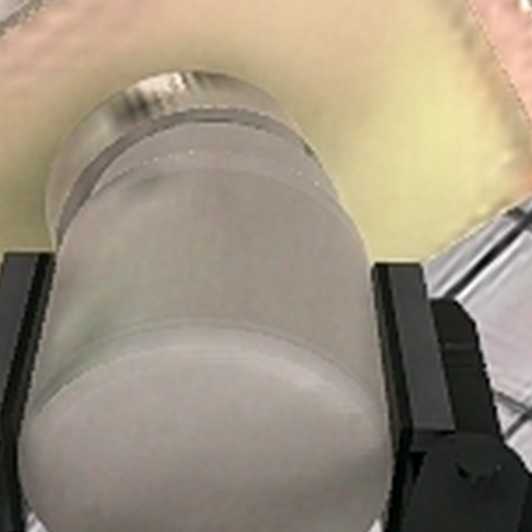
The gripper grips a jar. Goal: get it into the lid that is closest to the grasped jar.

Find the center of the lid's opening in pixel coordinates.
[196, 231]
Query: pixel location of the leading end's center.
[215, 235]
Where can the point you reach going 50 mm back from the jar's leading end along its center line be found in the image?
[204, 464]
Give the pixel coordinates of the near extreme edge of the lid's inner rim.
[152, 132]
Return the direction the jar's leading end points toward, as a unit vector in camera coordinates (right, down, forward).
[0.03, -0.61, 0.79]
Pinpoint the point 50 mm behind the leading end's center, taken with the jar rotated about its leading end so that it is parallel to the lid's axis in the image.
[314, 457]
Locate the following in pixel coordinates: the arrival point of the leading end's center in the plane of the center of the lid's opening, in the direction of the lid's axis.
[203, 209]
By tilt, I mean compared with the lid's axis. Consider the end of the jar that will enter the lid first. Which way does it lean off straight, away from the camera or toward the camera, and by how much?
Away from the camera, 5.8°
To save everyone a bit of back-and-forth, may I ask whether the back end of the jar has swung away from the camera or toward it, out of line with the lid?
Toward
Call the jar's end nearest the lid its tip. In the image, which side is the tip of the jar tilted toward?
Right
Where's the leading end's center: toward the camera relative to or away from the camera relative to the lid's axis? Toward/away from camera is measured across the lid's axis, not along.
toward
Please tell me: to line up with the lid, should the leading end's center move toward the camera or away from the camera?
away
